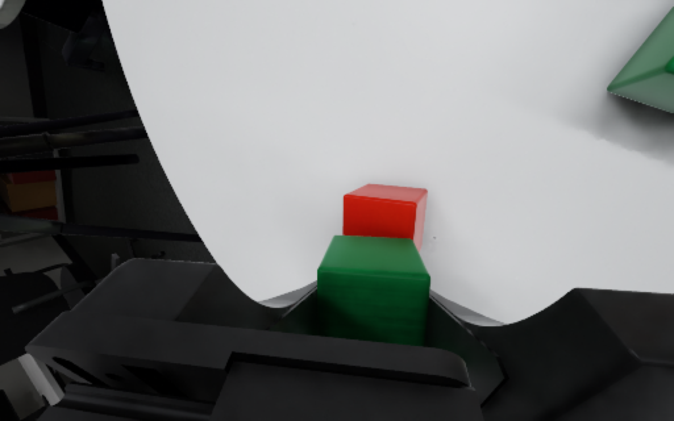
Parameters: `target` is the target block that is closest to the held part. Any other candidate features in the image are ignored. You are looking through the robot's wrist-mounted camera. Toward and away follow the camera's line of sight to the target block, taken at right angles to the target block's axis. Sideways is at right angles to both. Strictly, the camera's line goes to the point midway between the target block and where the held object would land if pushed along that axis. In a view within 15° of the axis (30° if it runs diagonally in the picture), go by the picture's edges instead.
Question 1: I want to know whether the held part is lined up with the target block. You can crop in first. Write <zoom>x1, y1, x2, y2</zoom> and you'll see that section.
<zoom>270, 150, 470, 350</zoom>
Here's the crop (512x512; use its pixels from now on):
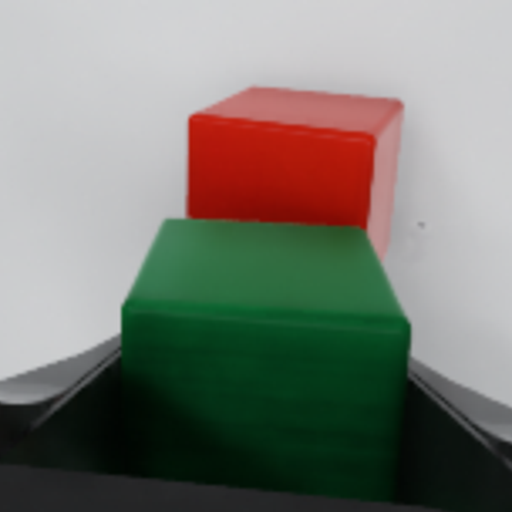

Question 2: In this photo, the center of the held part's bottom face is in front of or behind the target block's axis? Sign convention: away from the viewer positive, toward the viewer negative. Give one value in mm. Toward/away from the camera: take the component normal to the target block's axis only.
16

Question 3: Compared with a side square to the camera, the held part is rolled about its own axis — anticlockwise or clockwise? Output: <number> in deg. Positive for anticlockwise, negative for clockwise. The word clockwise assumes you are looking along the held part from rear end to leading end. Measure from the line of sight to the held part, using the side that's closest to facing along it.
-2.0

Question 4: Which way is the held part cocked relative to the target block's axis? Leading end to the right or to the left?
left

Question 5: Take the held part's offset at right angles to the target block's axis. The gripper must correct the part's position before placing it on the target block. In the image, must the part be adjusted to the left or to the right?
To the left

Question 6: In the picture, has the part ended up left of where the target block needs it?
No

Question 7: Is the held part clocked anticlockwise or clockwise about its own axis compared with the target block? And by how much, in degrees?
anticlockwise, 0.8°

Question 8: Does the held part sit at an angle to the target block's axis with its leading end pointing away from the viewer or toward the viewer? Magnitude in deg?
away, 14.9°

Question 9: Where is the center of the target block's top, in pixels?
[268, 217]

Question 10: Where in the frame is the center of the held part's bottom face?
[258, 313]

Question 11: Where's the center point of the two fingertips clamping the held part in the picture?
[254, 342]

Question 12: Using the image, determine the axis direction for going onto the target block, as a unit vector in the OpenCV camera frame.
[0.47, -0.25, 0.85]

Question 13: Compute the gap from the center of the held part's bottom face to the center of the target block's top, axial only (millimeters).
11 mm

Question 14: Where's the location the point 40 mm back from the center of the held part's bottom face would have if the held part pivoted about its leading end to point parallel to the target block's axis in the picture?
[187, 405]

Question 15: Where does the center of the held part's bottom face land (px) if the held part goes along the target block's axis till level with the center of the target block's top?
[273, 293]
